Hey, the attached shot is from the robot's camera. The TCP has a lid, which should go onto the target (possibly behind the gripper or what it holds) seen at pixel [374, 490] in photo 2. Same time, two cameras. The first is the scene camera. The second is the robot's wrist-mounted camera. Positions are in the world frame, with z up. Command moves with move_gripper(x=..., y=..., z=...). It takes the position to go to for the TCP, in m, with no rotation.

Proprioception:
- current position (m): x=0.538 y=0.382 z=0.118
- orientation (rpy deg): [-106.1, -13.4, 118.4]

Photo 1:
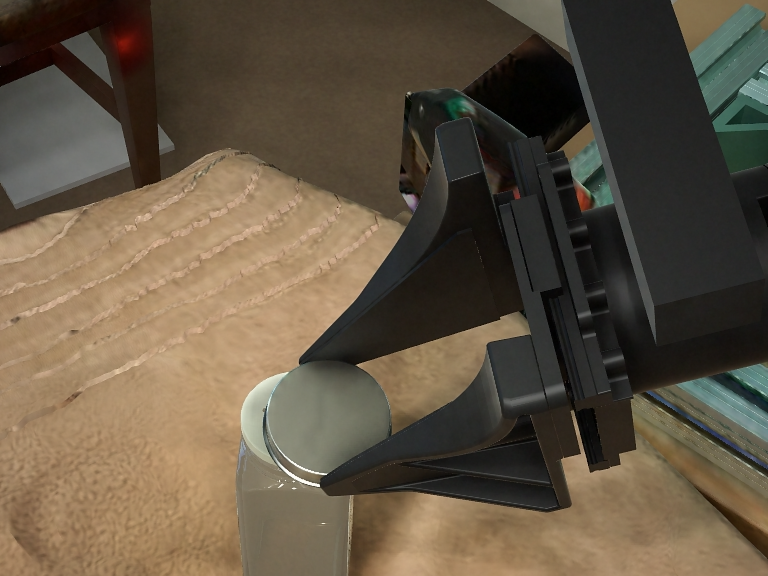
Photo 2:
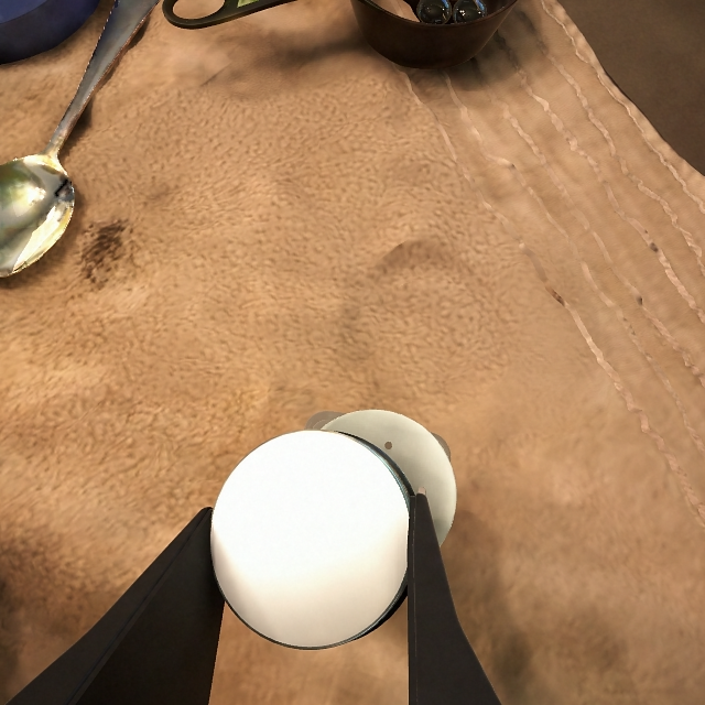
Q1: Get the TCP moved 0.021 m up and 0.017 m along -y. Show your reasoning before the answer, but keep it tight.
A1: Now at x=0.538 y=0.382 z=0.118
Move by x=0.000 y=-0.017 z=0.021
x: 0.538 + 0.000 = 0.538
y: 0.382 - 0.017 = 0.365
z: 0.118 + 0.021 = 0.139
Answer: move_gripper(x=0.538, y=0.365, z=0.139)

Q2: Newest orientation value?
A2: [-106.1, -13.4, 118.4]
